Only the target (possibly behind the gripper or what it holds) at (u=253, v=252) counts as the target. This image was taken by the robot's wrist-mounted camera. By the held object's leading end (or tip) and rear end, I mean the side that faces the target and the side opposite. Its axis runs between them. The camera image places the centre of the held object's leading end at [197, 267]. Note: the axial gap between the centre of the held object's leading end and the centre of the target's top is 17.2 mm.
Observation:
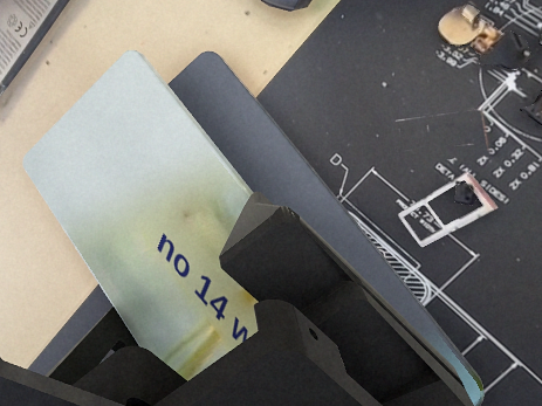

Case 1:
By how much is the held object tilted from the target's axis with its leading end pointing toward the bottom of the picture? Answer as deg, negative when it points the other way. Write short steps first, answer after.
Leading end at [197, 267]
10 mm back along its center line: [188, 272]
If it were straight, that would be at [186, 270]
The difference has a component of 3.0 px toward the bottom of the picture
At about 2.8 px/mm, that's 3.0 / 2.8 = 1.1 mm
Its rear end leans asin(1.1 / 10) = 6° that way, so its leading end points toward the top of the picture
Answer: -6
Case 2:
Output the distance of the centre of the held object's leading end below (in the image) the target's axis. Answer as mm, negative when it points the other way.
0.3
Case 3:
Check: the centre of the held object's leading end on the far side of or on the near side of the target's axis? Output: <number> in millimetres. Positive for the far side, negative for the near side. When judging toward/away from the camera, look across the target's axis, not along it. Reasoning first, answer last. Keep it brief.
Leading end at [197, 267], target at [253, 252]
Gap along the axis ≈ 17.2 mm
Pushed straight on, it lands at [214, 262]
Its miss has a component of 40.2 px to the far side
Scale that way ≈ 2.29 px/mm
Offset = 40.2 / 2.29 = 17.6 mm
Answer: 17.6
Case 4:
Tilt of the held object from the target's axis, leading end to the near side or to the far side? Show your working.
If it were straight, the held object would be seen about 25° from end-on
It's seen about 24° from end-on
Its rear end leans 25 - 24 = 1° to the near side, so its leading end points to the far side
Answer: far side
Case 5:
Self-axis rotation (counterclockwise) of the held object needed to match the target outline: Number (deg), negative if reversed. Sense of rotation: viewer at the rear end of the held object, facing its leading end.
0
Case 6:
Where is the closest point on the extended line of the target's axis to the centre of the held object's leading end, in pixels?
[238, 255]
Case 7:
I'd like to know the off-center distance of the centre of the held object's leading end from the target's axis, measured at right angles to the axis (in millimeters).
17.6
